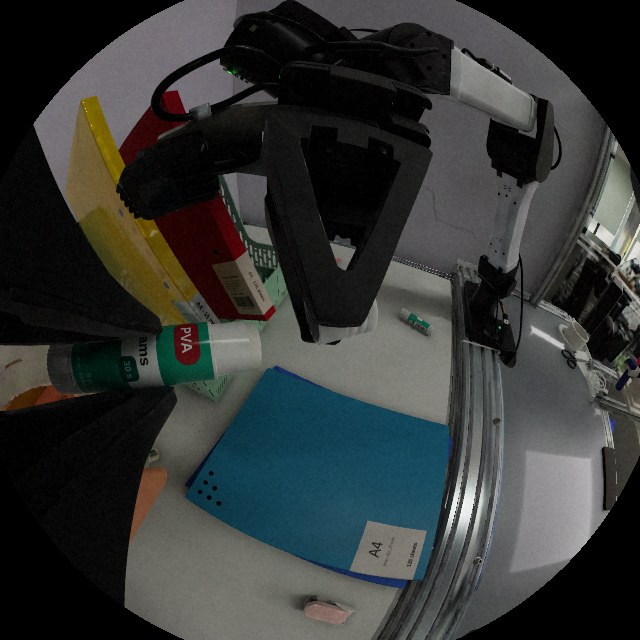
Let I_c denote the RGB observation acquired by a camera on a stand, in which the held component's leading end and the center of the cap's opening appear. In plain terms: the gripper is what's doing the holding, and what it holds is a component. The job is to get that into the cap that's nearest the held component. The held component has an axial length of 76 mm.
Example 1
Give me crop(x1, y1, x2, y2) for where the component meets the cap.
crop(80, 200, 350, 470)
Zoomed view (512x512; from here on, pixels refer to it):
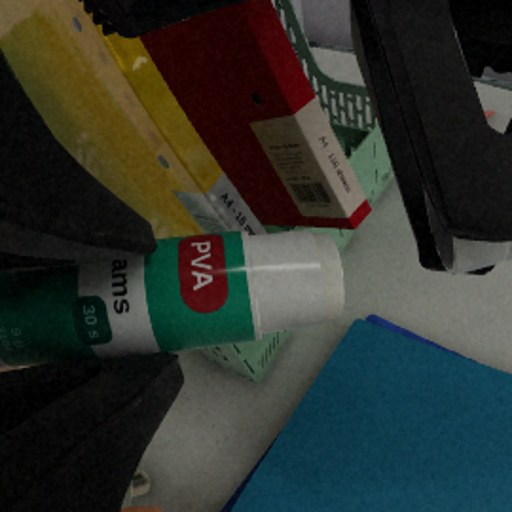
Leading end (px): [334, 274]
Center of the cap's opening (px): [438, 220]
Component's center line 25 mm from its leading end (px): [199, 291]
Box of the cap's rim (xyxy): [424, 171, 454, 269]
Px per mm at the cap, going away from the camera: 1.1
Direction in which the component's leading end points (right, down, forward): [0.88, -0.10, 0.47]
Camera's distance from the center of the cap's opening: 8.0 cm
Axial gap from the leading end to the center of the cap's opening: 20.1 mm
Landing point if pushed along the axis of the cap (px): [439, 249]

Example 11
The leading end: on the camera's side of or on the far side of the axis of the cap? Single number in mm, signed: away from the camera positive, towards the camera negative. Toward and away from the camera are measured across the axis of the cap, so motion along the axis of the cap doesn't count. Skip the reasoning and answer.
5.9

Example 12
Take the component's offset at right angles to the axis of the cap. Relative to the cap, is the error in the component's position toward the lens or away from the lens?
Away from the lens

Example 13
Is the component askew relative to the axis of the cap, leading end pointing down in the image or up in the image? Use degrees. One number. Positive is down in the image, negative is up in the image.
6

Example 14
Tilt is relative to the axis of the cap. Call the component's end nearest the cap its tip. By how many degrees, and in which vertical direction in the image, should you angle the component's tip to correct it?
6° up

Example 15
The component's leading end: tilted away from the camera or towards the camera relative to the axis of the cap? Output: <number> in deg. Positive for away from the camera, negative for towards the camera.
15

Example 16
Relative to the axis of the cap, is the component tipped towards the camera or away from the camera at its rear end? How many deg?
15° towards
